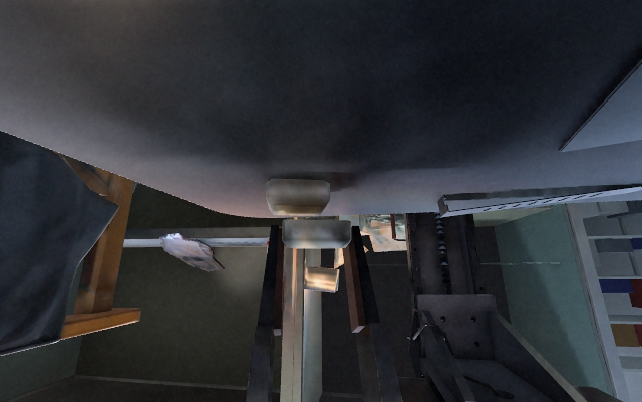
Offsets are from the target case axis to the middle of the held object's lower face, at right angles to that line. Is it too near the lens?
Yes
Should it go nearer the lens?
No
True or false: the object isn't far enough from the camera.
True
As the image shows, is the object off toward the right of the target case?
Yes
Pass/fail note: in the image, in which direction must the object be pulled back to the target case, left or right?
Left
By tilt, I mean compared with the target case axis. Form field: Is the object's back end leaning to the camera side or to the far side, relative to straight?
The back end leans 9.2° to the far side.
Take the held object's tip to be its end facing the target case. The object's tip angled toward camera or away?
toward
